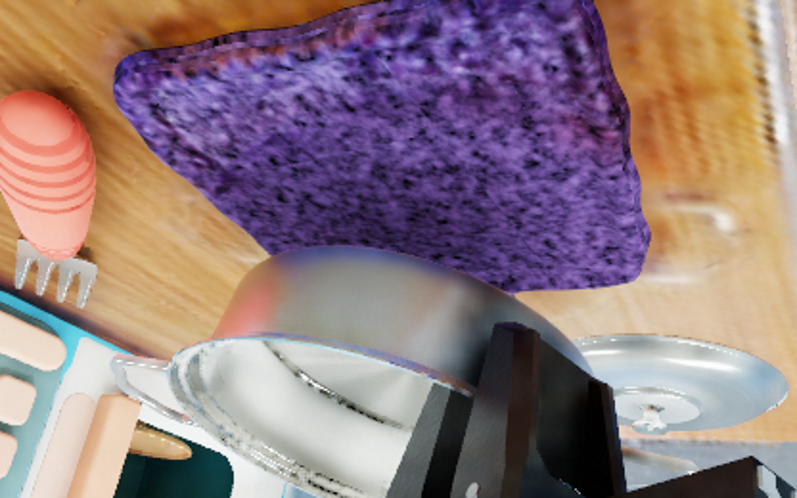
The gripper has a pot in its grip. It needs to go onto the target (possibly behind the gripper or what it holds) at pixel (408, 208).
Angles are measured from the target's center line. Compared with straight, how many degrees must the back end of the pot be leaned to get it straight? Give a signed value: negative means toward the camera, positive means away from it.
+6°
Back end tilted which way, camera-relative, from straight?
Toward the camera.
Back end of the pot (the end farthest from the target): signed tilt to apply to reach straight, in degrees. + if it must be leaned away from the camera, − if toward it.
6°
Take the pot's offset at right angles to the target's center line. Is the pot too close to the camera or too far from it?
Too far
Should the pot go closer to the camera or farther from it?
Closer
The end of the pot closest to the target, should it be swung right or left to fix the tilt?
It should be swung left.
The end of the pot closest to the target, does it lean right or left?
It leans right.
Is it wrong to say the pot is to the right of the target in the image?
No
